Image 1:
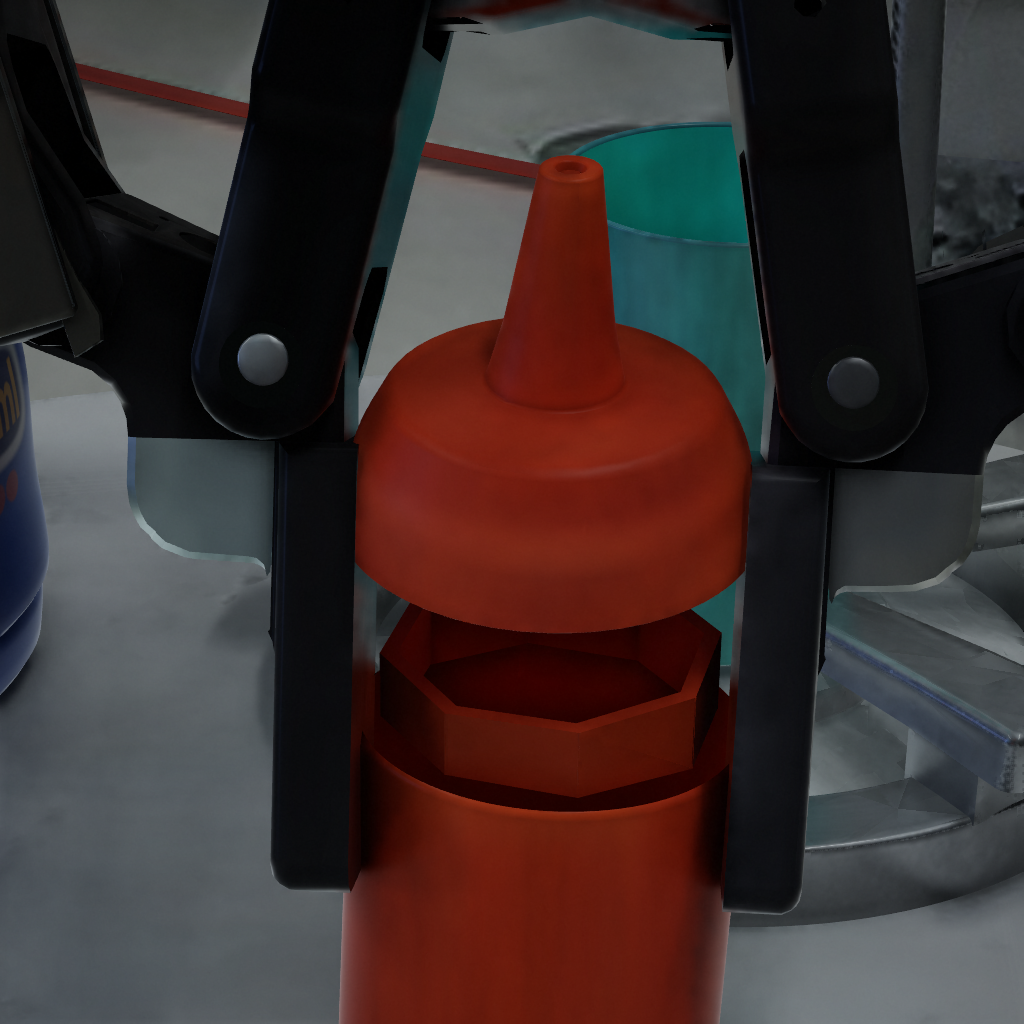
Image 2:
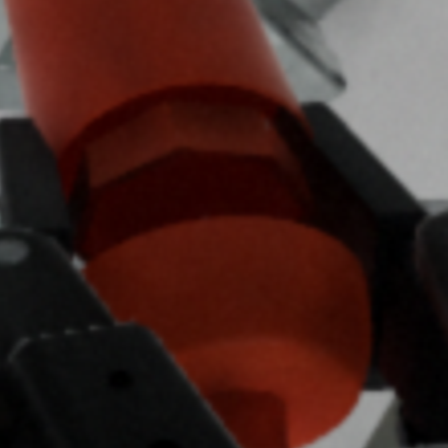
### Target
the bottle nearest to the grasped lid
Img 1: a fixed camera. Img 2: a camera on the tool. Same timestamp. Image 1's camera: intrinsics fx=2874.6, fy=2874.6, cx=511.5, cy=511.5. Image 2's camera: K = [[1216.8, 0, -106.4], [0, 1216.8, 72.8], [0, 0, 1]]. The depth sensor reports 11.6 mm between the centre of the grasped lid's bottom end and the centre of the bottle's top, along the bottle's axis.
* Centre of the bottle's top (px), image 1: (553, 642)
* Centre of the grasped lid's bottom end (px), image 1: (549, 523)
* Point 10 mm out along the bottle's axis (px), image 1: (555, 539)
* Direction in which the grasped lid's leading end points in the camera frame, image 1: [-0.01, 0.85, 0.52]
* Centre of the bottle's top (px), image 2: (191, 230)
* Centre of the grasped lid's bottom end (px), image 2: (205, 308)
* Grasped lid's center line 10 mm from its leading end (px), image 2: (222, 386)
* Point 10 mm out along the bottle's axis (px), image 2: (207, 296)
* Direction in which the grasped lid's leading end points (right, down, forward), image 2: [-0.01, -0.72, 0.69]
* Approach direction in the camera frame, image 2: [0.00, -0.67, 0.74]
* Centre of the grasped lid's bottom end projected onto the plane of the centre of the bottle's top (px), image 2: (187, 231)
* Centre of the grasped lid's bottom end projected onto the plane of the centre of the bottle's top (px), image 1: (546, 643)

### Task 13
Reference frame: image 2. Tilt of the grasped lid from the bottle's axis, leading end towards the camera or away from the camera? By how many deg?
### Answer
Towards, 4°

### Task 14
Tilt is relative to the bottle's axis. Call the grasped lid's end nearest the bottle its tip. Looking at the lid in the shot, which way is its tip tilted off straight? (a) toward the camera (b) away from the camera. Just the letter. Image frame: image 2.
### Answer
a

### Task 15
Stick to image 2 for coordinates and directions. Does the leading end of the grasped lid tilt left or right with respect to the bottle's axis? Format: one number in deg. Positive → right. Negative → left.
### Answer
1

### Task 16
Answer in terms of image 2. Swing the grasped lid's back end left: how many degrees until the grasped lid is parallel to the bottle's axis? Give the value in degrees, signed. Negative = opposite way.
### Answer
-1

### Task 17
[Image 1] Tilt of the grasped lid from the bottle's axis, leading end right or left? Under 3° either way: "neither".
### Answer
neither
